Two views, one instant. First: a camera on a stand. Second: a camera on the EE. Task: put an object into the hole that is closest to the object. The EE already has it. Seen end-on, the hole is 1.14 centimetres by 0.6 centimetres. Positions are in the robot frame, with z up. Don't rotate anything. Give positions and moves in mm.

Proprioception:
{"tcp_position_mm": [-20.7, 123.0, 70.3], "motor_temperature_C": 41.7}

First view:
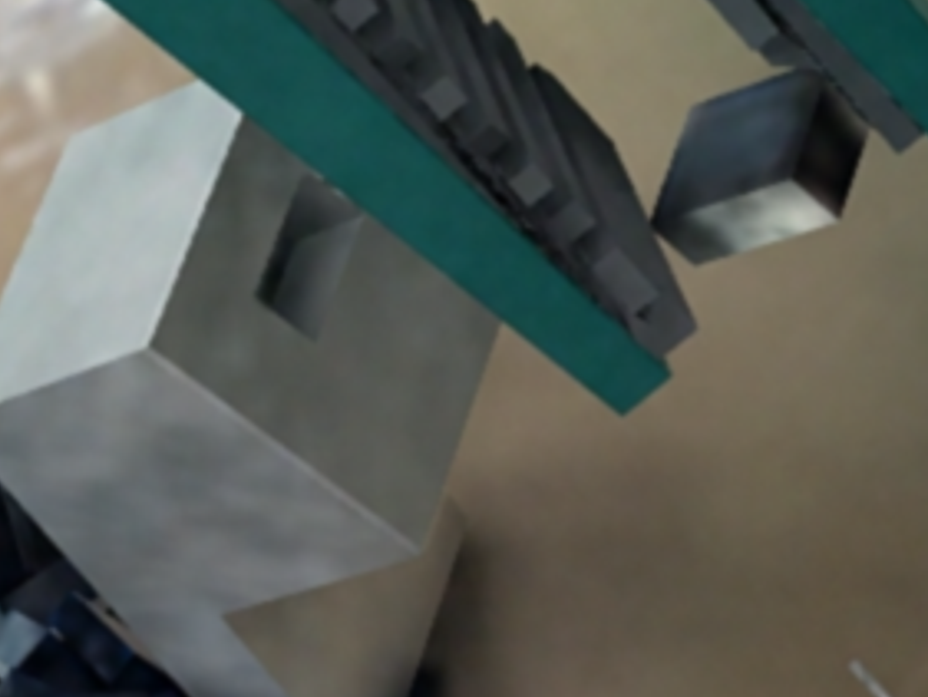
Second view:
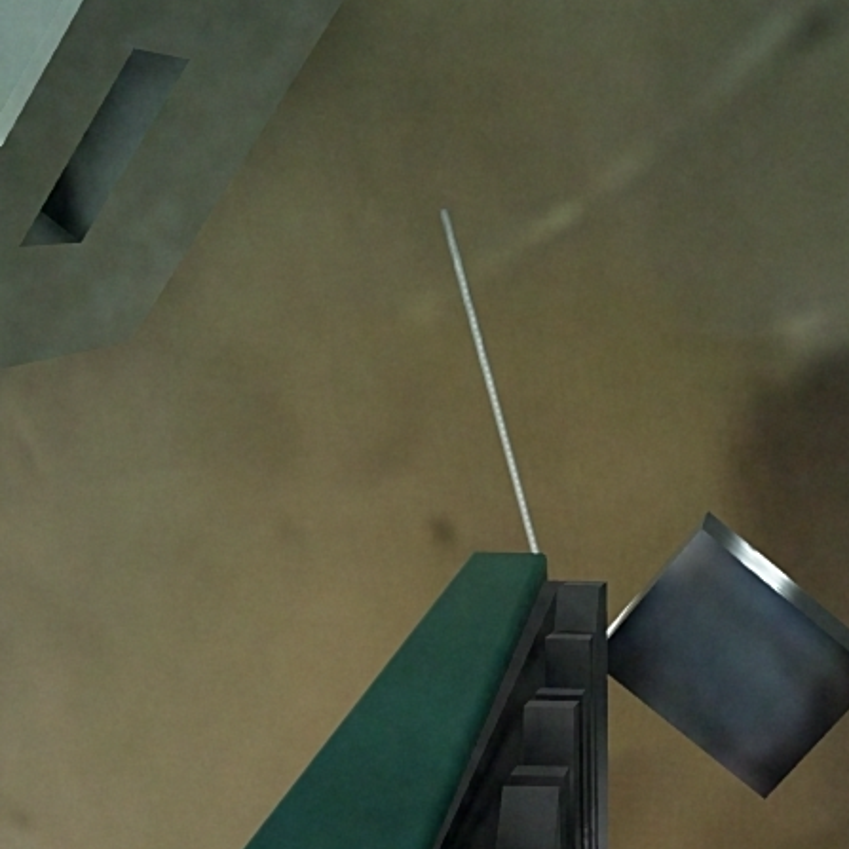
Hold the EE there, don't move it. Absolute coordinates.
[-20.7, 123.0, 70.3]
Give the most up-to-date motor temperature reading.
41.7 C
